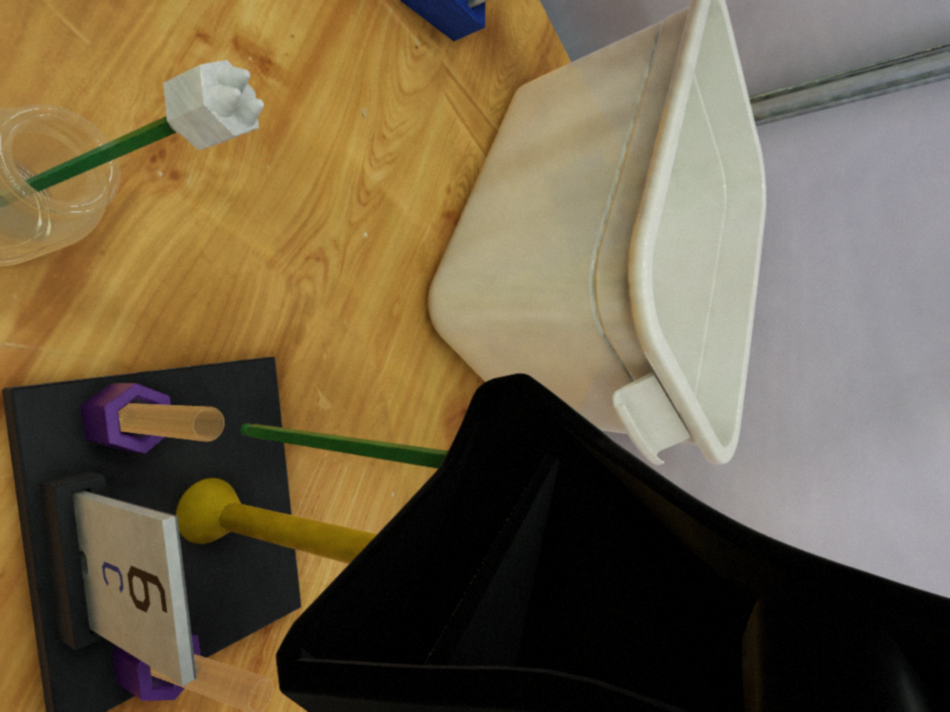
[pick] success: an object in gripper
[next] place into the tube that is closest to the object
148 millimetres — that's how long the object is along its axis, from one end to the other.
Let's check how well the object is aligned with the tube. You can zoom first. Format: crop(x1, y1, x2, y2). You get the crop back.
crop(180, 360, 310, 490)
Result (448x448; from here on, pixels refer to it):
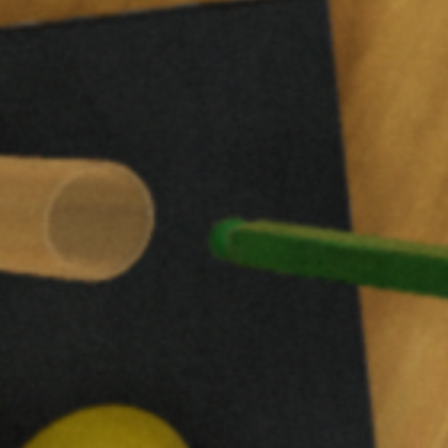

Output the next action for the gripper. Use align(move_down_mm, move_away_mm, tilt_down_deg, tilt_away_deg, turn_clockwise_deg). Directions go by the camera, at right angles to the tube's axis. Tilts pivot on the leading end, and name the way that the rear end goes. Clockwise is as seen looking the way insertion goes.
align(-0.8, -10.0, -2, 3, 0)

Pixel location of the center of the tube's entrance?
(98, 220)

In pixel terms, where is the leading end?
(220, 238)

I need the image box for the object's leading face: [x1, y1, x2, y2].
[201, 218, 239, 258]

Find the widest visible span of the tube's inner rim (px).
103 px

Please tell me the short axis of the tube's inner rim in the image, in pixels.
94 px

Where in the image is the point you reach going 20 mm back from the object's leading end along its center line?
(322, 253)

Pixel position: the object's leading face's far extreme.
(239, 239)

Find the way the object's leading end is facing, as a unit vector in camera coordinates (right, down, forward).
[-0.76, 0.00, 0.65]

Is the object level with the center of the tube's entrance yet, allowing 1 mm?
no

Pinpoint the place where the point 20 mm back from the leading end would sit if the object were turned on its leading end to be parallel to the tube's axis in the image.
(333, 247)

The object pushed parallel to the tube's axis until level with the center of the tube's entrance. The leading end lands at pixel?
(184, 234)
